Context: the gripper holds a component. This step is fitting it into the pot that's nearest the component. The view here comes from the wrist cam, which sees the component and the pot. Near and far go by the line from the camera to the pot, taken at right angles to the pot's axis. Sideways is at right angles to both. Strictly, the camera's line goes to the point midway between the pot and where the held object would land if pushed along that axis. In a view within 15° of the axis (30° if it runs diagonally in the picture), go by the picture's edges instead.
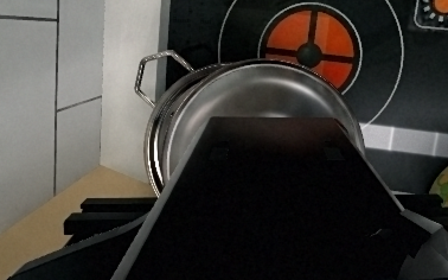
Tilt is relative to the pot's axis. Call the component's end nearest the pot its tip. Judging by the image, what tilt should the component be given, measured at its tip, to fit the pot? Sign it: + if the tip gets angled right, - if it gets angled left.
3°

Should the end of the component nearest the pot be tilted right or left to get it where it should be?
right

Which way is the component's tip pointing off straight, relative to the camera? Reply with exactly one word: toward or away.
away

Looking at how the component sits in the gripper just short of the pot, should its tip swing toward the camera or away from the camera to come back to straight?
Its tip should swing 14° toward the camera.

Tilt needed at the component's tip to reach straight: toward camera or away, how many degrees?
Toward, 14°

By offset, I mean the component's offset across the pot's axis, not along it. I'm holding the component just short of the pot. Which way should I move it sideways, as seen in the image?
Left.

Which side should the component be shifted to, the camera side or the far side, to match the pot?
The far side, 14 mm.
